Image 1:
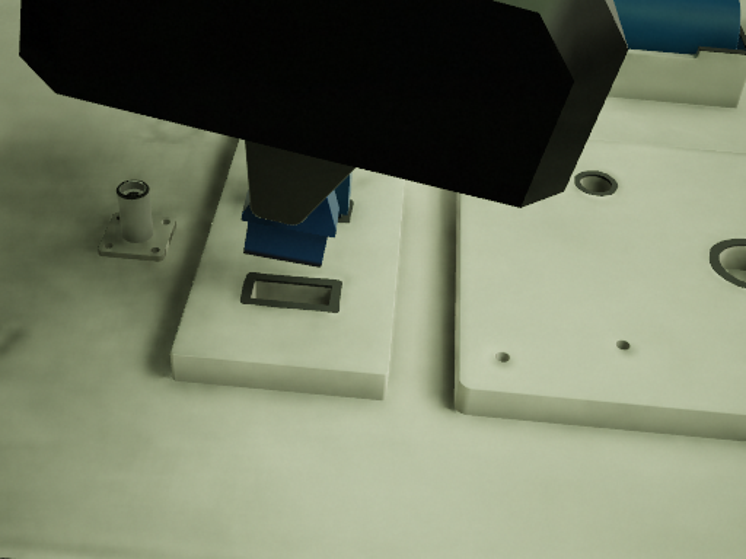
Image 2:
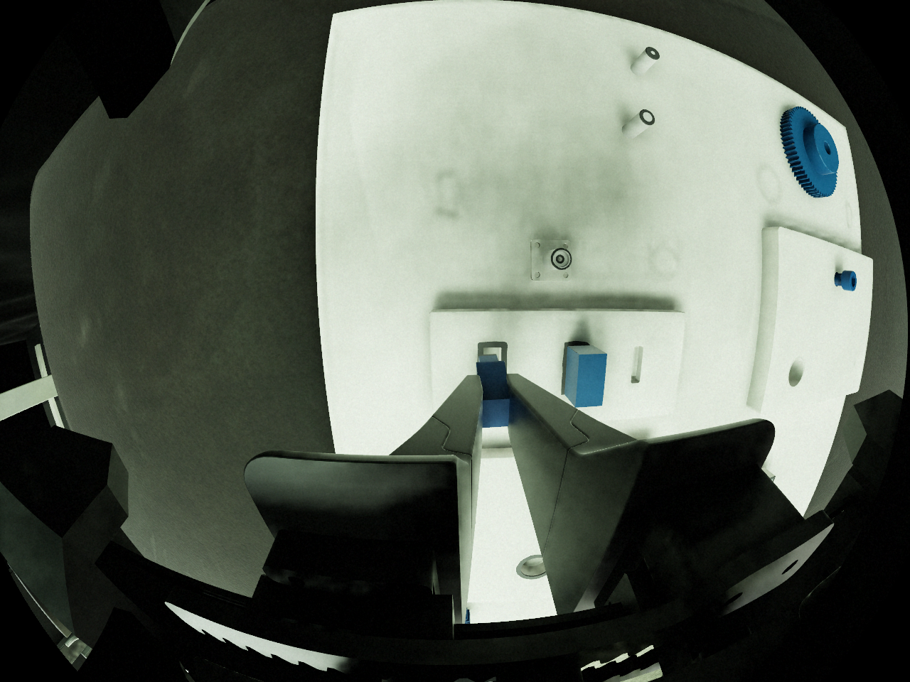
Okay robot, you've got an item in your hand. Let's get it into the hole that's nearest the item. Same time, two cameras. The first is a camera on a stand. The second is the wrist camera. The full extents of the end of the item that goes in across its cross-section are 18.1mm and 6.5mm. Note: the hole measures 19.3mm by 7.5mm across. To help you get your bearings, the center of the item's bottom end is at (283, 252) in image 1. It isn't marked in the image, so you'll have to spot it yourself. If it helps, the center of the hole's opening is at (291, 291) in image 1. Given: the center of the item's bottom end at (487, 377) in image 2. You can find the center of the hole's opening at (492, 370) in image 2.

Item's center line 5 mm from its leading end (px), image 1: (286, 235)
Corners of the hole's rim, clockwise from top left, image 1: (254, 278), (332, 285), (329, 305), (249, 298)
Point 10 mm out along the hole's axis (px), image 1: (292, 260)
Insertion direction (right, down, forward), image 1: [-0.06, 0.76, 0.64]
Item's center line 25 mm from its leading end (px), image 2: (494, 412)
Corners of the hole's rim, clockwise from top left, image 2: (483, 347), (501, 347), (500, 392), (482, 392)
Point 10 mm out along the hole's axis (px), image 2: (494, 377)
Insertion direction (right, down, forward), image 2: [0.02, -0.19, 0.98]
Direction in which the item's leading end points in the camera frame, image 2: [0.00, -0.33, 0.95]
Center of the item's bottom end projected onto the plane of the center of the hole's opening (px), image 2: (485, 366)
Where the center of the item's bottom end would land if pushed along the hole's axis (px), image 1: (283, 299)
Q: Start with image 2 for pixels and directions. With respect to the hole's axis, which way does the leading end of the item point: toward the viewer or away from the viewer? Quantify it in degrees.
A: Toward, 8 degrees
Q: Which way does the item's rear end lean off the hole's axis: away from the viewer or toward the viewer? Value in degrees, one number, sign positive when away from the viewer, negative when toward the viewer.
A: 8
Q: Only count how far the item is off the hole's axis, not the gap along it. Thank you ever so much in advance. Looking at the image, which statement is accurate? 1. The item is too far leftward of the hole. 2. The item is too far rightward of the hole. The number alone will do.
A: 1
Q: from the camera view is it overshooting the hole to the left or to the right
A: to the left
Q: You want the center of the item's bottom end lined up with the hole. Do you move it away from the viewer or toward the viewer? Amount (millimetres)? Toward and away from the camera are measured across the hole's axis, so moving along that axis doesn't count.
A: Away, 2.3 mm
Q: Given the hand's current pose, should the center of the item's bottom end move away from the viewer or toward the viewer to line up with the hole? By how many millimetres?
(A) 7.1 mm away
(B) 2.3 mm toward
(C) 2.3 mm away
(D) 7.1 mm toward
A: C
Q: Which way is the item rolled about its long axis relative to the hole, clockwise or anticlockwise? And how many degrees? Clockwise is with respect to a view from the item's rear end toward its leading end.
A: Anticlockwise, 2 degrees
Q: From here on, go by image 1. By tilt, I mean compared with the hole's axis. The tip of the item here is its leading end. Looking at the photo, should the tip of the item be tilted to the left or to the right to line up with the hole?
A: To the right.
